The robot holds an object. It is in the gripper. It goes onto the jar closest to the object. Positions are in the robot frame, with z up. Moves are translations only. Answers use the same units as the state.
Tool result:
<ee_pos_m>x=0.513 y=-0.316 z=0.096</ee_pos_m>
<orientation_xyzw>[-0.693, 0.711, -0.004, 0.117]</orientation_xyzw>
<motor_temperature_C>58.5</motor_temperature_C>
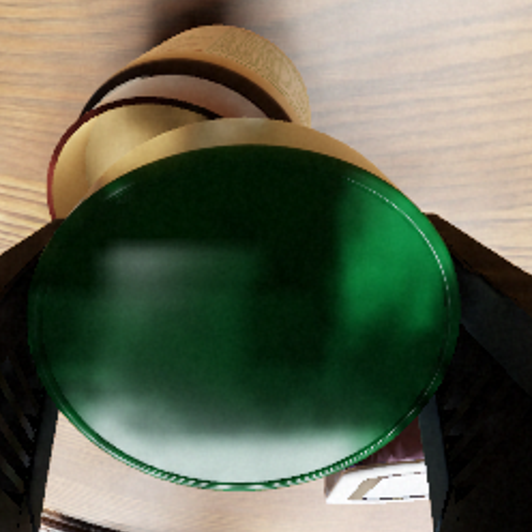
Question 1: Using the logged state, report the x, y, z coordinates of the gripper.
x=0.513 y=-0.316 z=0.096

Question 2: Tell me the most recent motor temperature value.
58.5 C

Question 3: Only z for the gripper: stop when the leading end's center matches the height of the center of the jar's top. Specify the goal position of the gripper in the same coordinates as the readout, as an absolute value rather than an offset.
x=0.513 y=-0.316 z=0.073
